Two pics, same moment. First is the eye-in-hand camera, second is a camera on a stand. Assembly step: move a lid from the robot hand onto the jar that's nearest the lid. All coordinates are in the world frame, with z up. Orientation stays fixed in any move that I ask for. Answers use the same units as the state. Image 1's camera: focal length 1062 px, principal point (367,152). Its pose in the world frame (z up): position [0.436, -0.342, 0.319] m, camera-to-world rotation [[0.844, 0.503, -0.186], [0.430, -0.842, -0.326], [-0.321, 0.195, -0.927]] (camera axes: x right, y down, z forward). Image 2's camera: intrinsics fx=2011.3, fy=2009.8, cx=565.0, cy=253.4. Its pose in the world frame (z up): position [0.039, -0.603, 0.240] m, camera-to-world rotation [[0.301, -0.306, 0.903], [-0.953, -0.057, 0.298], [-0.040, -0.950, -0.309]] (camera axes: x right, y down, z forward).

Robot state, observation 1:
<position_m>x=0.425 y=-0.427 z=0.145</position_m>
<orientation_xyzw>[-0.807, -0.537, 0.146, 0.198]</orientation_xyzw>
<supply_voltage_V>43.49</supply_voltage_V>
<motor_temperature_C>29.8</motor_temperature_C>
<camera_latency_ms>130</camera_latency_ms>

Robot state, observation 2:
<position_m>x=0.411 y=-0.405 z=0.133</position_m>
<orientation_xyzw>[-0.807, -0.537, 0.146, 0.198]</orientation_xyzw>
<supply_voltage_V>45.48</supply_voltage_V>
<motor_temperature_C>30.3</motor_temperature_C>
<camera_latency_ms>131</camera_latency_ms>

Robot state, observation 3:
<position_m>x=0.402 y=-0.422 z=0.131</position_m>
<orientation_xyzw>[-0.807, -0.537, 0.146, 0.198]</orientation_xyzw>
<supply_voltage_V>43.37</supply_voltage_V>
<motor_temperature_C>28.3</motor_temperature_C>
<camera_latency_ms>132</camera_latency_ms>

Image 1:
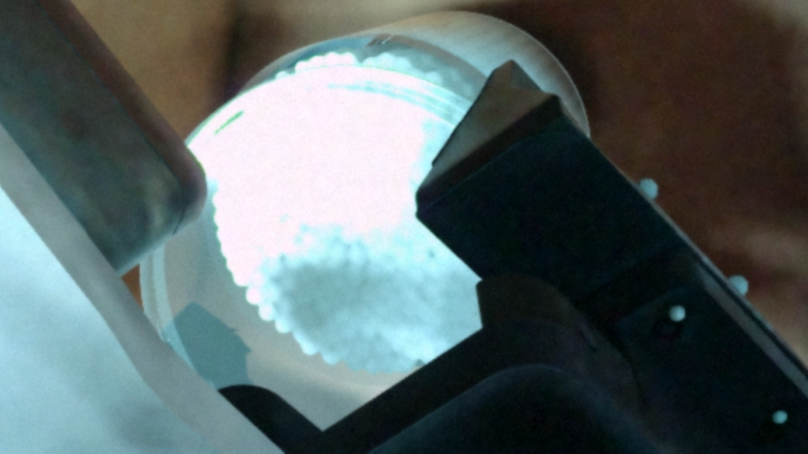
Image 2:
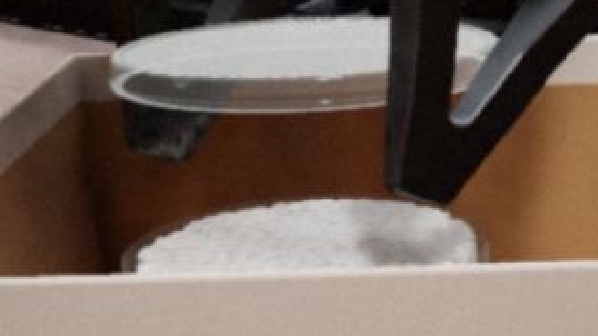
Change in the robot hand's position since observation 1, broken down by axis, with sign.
x=-0.023 y=0.005 z=-0.014
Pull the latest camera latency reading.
132 ms
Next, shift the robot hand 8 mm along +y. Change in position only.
x=0.000 y=0.008 z=0.000
